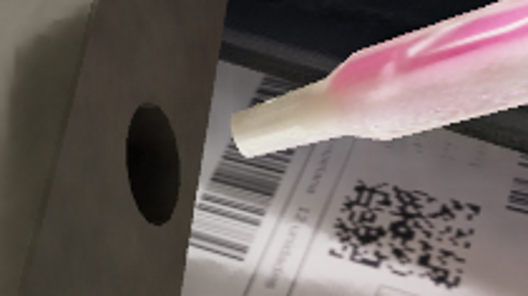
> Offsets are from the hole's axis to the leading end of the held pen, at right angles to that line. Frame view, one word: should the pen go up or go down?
down

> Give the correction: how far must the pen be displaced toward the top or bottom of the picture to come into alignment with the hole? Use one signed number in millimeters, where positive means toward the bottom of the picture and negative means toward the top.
+2.6 mm

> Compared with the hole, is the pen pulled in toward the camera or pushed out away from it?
Pulled in

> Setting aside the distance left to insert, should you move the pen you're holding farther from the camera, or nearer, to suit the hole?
Farther

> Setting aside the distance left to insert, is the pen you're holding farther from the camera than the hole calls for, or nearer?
Nearer

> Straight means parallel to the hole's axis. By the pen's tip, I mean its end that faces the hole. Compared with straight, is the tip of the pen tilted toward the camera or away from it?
The tip is tilted 3° away from the camera.

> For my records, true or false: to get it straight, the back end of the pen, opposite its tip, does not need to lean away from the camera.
False

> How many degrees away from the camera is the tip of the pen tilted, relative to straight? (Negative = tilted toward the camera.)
3°

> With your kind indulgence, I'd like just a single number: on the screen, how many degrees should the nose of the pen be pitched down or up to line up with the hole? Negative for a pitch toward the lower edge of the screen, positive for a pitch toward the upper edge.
+12°

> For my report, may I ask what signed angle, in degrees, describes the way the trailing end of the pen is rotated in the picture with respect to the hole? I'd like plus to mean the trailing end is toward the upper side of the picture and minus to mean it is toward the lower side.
+12°

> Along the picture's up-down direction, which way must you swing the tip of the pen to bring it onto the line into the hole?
Upward
